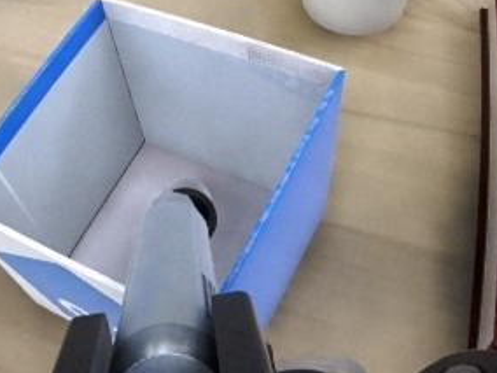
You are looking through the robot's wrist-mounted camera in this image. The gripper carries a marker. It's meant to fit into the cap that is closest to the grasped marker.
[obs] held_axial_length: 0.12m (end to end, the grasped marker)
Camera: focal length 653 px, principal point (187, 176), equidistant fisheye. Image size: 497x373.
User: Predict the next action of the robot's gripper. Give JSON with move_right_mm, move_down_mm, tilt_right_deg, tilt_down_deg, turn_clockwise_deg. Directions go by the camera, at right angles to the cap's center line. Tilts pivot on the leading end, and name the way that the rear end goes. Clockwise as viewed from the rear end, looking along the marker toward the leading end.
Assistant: {"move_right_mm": 3.9, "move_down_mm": 3.2, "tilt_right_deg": -1, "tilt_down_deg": -5, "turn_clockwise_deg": 0}
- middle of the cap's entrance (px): (185, 220)
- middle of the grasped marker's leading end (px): (173, 214)
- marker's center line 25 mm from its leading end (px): (172, 236)
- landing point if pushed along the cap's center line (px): (173, 210)
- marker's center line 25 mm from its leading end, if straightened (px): (171, 230)
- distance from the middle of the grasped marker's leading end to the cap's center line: 5.0 mm
